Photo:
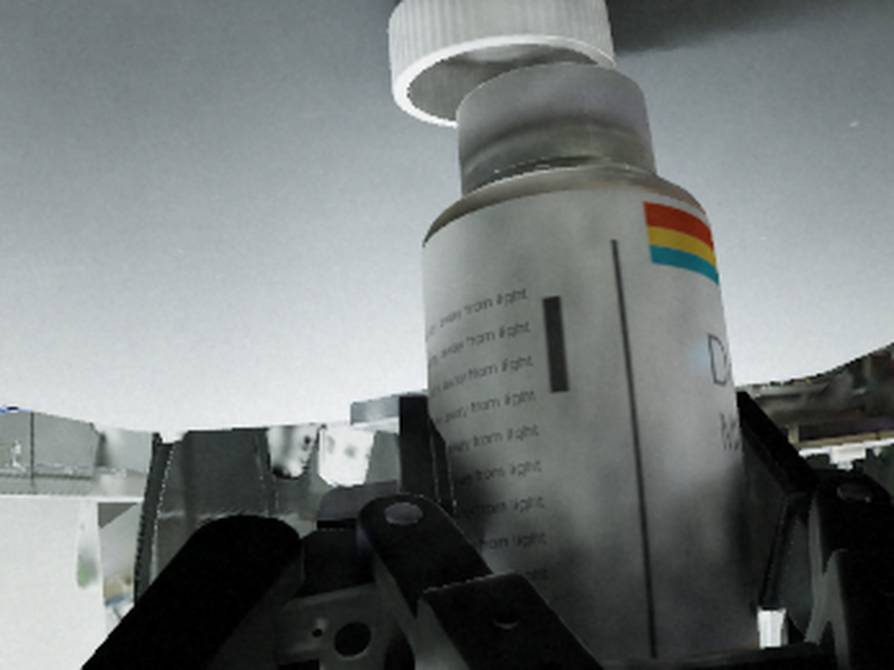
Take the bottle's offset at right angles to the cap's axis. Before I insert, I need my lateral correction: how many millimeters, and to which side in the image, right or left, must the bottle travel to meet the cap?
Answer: 7.6 mm, left
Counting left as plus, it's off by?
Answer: -7.6 mm
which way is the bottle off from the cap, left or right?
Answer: right
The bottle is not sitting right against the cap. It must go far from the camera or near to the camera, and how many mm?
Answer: Near to the camera, by 7.1 mm.
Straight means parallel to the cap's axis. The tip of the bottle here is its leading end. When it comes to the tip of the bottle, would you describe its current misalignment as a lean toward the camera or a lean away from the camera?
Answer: Away
